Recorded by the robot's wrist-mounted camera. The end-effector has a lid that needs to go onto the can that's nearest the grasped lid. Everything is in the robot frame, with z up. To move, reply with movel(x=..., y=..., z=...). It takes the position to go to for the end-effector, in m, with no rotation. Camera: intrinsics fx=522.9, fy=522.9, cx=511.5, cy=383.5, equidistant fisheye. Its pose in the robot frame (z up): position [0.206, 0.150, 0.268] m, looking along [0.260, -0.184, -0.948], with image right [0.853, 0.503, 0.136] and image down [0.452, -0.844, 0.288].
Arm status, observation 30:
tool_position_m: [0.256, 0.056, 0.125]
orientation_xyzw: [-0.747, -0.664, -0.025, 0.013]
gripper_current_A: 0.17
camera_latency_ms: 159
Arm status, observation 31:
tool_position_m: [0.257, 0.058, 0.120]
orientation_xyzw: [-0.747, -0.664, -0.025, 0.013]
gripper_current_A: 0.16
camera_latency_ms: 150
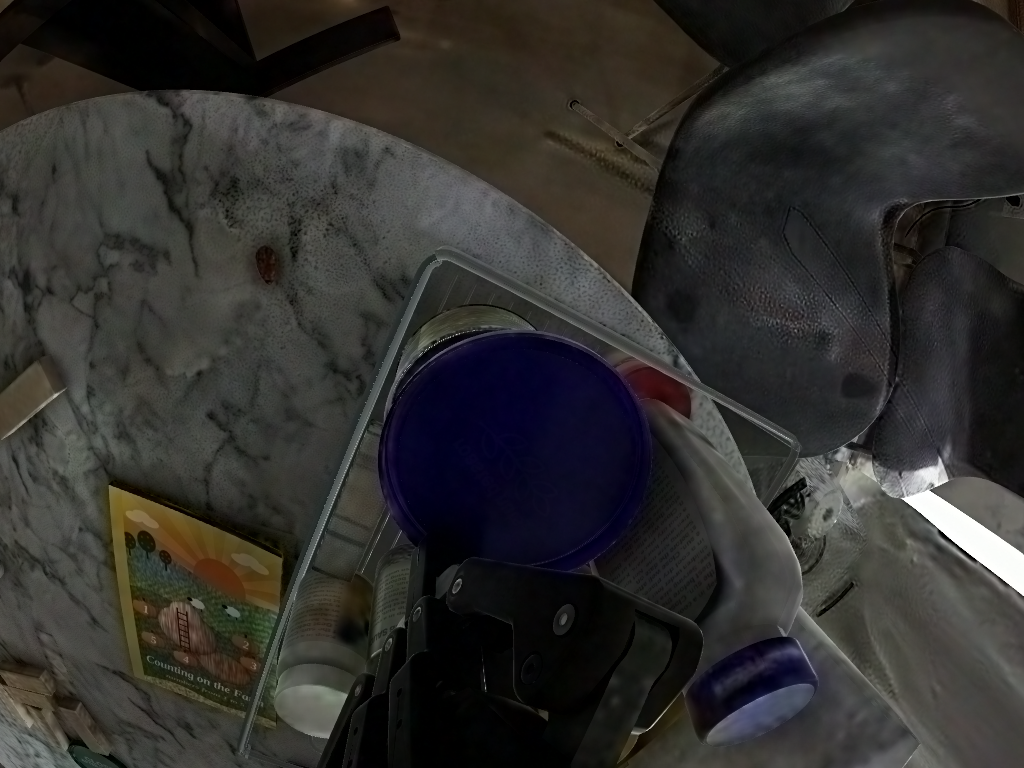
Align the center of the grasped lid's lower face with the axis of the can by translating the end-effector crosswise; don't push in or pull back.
movel(x=0.257, y=0.049, z=0.120)
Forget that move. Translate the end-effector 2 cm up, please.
movel(x=0.257, y=0.058, z=0.140)
